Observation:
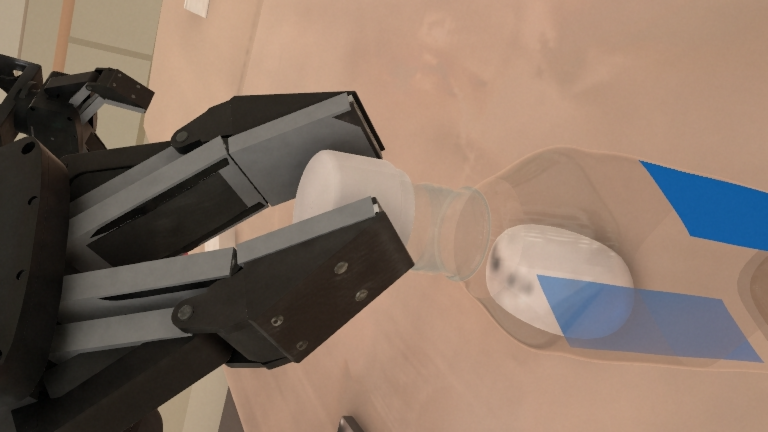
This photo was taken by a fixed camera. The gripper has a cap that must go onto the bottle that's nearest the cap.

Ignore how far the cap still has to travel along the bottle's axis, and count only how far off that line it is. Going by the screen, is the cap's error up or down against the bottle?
The error is up on the screen.
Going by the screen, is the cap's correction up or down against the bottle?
The correction is down on the screen.
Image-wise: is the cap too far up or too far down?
Too far up
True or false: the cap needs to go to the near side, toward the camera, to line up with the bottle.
True
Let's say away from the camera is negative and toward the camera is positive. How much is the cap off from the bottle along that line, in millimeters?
-1.5 mm
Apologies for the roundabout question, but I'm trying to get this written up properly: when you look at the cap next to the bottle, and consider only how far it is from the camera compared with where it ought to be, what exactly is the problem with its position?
It's too far from the camera
